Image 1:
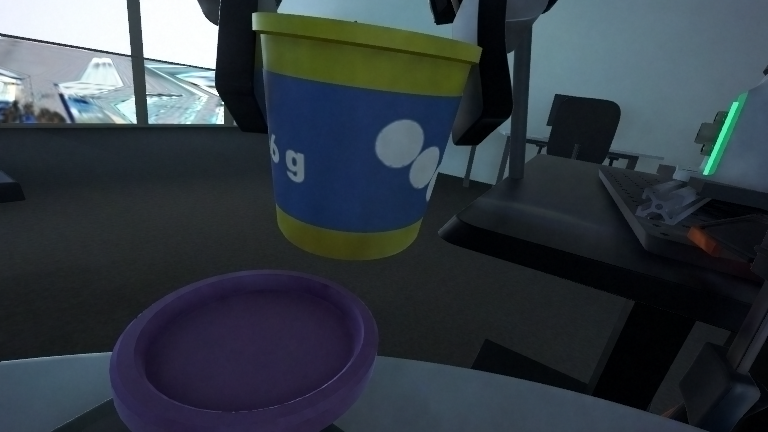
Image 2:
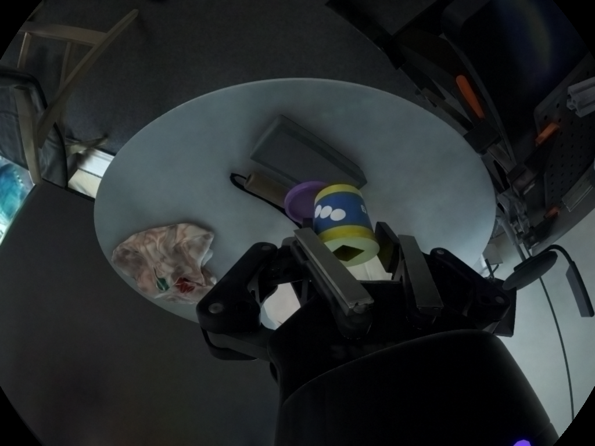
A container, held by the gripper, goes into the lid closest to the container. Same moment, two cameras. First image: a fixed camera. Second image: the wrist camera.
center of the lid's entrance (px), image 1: (261, 323)
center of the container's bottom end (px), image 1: (349, 224)
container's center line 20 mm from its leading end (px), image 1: (356, 153)
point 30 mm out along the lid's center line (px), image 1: (266, 189)
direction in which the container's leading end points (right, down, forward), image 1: [-0.13, 0.90, 0.41]
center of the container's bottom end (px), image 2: (338, 199)
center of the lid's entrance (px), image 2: (312, 206)
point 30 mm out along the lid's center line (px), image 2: (315, 233)
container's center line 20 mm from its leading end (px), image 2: (341, 220)
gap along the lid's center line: 15.6 mm
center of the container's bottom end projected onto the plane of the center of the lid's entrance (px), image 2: (335, 186)
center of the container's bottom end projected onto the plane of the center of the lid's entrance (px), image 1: (343, 274)
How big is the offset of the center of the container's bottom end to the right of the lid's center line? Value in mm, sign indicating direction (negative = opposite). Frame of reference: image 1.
18.9
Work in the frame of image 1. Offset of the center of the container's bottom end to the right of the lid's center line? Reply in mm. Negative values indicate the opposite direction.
18.9
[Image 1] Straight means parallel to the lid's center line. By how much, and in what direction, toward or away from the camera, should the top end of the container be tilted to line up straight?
6° away from the camera
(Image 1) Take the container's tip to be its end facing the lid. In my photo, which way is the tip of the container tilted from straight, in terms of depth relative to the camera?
Away from the camera
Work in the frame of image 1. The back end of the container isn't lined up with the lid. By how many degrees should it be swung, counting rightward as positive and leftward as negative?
+2°
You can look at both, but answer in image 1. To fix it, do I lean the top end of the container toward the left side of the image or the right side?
Right side
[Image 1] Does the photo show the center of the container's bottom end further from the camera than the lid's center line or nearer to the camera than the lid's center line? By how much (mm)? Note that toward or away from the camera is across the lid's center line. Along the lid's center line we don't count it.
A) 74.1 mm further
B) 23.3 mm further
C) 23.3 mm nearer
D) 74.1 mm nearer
B
